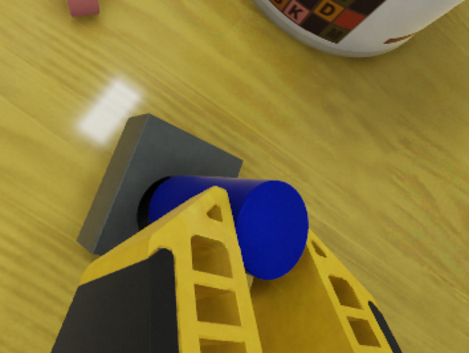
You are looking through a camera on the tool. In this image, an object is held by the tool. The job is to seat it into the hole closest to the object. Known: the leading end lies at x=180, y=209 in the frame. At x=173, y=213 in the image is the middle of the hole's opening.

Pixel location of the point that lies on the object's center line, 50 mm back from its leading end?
x=258, y=226
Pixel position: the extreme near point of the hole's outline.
x=139, y=203
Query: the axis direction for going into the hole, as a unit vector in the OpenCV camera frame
[-0.60, 0.01, 0.80]
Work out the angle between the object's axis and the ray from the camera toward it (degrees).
29°
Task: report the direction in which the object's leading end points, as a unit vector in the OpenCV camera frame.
[-0.61, 0.04, 0.79]
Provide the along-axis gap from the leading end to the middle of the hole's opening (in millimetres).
5 mm
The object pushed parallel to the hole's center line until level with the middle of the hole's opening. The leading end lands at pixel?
x=175, y=208
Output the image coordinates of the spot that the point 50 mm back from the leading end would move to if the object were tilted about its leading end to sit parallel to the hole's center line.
x=256, y=230
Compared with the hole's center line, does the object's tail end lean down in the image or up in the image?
up
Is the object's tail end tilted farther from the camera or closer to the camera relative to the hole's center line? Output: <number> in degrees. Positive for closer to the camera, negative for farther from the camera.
-1
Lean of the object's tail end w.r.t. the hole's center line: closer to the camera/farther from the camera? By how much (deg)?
farther, 1°
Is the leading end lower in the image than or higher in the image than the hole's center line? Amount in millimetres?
higher, 2 mm
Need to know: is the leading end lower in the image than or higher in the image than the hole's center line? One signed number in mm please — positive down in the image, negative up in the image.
-2
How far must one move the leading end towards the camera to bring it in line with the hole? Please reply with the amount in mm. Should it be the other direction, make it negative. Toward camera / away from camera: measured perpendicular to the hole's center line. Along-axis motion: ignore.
0
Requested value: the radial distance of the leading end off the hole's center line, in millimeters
2 mm
